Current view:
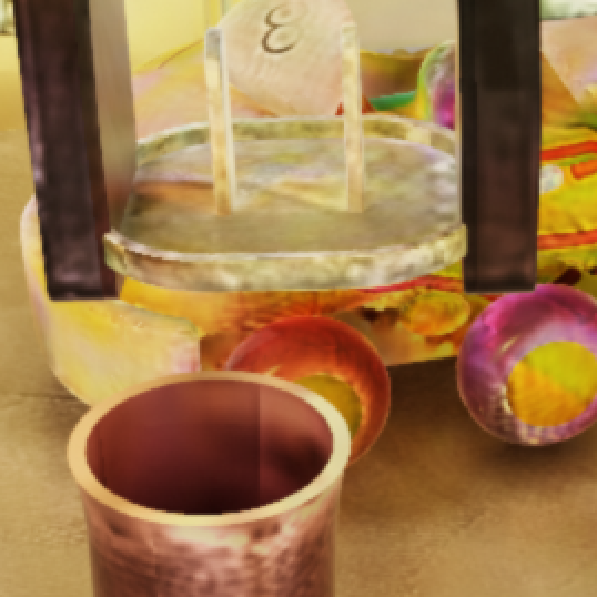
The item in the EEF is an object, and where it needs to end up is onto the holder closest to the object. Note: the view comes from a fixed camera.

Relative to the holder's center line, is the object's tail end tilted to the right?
no

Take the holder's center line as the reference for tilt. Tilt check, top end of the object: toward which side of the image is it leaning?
Left

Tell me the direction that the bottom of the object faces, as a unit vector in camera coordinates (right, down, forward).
[0.03, 0.88, 0.47]

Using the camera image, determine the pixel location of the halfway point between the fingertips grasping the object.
(294, 260)

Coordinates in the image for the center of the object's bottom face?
(292, 214)

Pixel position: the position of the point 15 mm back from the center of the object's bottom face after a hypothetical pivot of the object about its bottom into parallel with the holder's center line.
(290, 72)

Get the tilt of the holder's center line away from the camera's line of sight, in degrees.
57 degrees

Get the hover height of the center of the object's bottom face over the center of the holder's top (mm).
28.0 mm

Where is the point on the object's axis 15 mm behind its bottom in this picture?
(283, 69)

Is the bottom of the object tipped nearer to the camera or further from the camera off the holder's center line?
nearer

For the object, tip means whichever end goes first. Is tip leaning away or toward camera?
toward

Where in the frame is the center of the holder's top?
(209, 443)

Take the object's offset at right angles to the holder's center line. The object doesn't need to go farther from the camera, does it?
Yes, it does.

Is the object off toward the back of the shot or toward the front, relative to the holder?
Toward the front
